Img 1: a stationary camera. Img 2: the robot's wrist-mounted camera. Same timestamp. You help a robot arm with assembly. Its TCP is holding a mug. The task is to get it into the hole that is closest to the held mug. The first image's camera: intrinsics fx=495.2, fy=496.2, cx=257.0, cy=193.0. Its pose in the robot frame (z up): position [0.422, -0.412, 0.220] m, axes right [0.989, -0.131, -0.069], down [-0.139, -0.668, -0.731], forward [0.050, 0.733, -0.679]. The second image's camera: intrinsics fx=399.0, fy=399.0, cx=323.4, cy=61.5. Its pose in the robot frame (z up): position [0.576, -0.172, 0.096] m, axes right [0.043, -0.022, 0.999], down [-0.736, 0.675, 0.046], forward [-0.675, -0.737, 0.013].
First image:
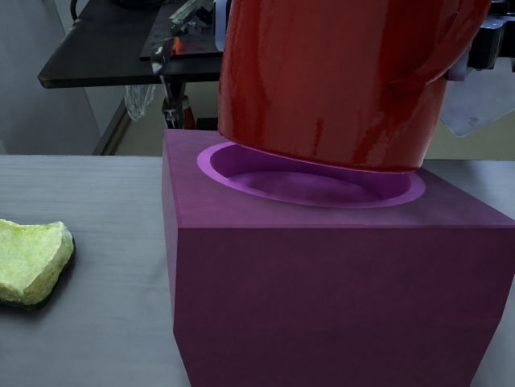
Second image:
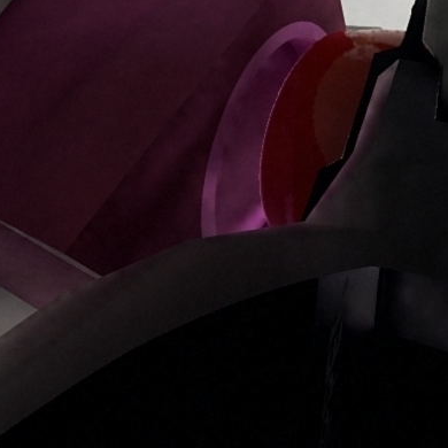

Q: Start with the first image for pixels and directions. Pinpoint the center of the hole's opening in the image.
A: (308, 166)
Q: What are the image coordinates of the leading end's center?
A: (314, 151)
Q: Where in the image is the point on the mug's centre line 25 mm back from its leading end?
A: (327, 86)
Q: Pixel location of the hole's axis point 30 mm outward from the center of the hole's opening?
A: (318, 93)
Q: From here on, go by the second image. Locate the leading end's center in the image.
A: (326, 135)
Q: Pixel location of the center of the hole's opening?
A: (291, 150)
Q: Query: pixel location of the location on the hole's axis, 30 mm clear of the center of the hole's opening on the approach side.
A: (369, 171)
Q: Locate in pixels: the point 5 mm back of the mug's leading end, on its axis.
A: (337, 138)
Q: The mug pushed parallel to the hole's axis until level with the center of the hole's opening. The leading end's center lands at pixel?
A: (304, 130)
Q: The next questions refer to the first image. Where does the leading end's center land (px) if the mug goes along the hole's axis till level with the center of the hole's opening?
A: (311, 174)
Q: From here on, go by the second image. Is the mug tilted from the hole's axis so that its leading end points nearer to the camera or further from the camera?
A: Further
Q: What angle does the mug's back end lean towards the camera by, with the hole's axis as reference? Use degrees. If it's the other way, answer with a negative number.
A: +8
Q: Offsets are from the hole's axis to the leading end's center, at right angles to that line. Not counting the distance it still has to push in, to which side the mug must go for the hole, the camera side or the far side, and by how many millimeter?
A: To the camera side, 7.1 mm.
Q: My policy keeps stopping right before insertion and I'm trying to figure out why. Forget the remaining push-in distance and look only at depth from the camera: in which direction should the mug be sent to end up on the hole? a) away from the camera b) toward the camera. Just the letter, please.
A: b
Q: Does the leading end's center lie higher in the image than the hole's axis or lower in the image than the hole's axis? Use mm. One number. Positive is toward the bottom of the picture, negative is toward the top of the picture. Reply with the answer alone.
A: -8.5
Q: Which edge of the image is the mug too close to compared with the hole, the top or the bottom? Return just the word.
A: top
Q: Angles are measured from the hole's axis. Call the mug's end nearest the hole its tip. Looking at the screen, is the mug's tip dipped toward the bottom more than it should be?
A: No
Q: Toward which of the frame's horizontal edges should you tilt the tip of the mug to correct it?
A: Toward the bottom edge
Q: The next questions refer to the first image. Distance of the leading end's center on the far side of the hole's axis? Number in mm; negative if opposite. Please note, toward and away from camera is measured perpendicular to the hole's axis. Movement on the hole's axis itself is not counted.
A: -10.9
